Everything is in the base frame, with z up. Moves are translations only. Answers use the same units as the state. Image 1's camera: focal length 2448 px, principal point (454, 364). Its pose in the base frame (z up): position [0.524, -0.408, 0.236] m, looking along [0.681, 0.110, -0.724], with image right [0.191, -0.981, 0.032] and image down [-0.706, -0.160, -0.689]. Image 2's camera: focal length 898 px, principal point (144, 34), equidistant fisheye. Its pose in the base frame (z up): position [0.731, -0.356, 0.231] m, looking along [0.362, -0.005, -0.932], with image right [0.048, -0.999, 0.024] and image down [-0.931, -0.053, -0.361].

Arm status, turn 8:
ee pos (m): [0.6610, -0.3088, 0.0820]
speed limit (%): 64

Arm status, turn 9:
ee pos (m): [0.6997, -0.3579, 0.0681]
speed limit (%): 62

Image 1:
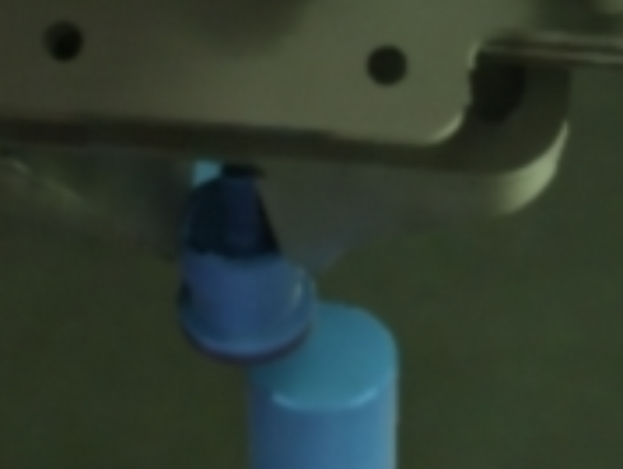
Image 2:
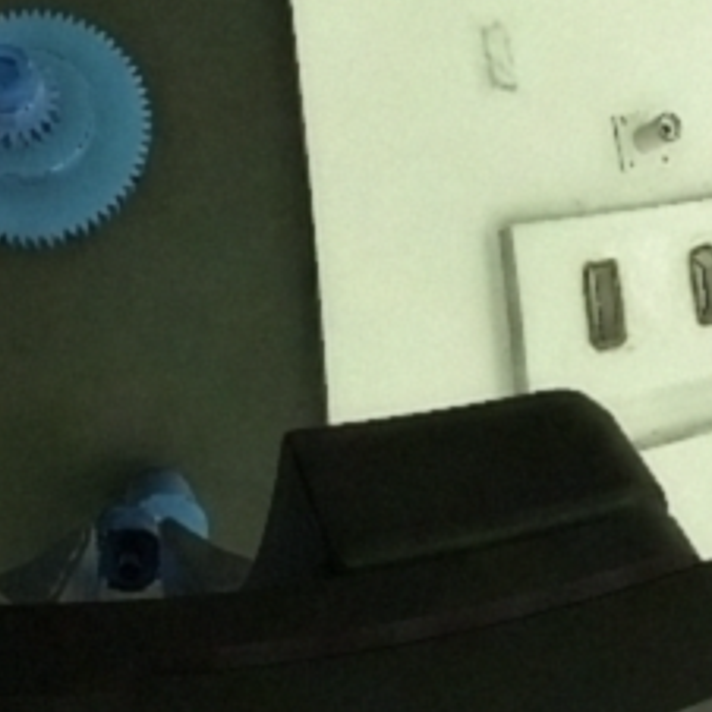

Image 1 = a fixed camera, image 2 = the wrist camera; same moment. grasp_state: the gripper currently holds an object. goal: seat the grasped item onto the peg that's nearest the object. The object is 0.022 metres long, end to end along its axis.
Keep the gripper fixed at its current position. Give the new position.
[0.6997, -0.3579, 0.0681]

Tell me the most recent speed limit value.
62%
